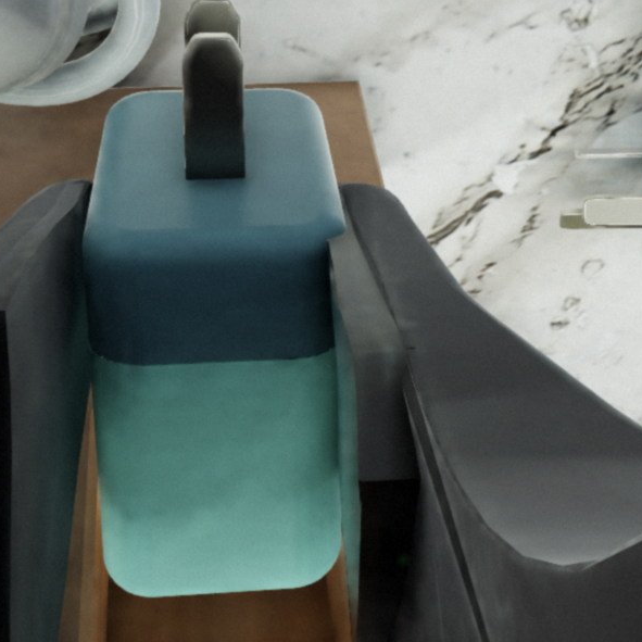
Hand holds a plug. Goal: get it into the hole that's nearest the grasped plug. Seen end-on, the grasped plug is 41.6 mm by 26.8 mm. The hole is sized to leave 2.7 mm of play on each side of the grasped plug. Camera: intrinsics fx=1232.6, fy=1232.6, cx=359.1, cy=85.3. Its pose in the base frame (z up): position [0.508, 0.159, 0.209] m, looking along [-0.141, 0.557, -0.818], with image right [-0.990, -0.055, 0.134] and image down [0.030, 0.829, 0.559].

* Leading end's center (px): (222,482)
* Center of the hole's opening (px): (218,517)
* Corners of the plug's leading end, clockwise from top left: (129,391), (310,382), (337,595), (108,611)
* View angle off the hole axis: 37 degrees
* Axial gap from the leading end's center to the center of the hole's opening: 12.1 mm
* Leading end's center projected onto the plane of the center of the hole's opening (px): (223,542)
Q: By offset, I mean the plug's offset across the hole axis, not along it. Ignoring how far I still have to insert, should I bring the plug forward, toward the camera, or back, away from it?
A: I should bring it back.
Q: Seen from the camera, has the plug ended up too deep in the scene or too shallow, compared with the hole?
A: Too shallow
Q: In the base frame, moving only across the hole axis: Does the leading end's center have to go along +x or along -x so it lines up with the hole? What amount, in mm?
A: +x, 0.4 mm
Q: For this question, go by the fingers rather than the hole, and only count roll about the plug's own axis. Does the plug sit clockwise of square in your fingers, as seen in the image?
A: No
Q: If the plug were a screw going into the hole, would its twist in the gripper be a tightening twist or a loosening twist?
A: It would be a loosening twist of 4 degrees.
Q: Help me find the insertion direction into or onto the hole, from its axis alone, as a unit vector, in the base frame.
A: [0.00, 1.00, 0.00]
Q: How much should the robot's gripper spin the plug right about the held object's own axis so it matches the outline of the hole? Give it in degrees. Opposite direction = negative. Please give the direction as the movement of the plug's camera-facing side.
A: +2
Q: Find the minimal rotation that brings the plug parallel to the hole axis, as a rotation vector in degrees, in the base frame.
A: [-12, 0, 0]
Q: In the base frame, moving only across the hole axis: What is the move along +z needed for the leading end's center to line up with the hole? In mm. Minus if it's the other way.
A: -3.9
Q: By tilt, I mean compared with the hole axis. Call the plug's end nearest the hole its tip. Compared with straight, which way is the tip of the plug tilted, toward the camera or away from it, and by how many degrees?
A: Toward the camera, 12°
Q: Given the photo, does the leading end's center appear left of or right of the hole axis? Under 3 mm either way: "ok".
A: ok
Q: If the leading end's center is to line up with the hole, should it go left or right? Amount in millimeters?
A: Left, 0.6 mm
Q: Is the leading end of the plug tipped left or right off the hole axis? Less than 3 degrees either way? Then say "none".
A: none
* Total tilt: 12 degrees
